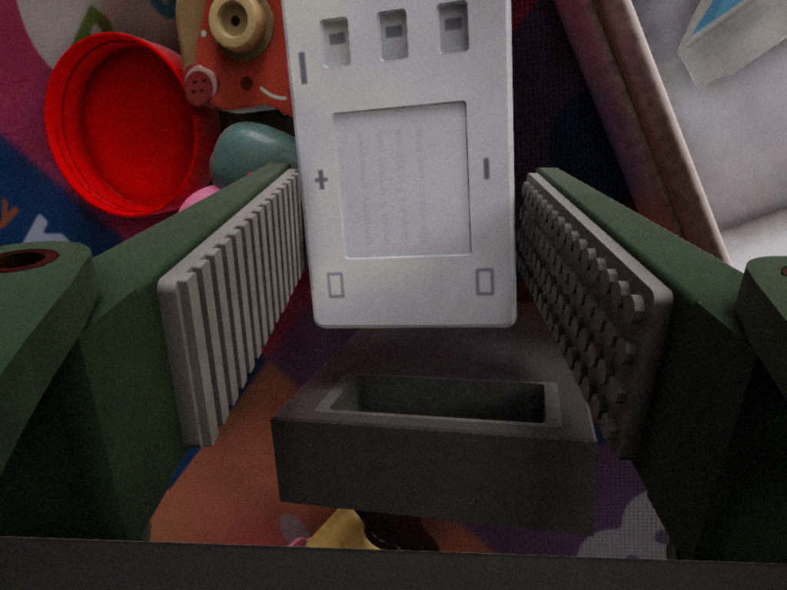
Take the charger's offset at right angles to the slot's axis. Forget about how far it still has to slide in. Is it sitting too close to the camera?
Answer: No

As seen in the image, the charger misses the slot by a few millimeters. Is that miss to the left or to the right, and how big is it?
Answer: To the left, 4.1 mm
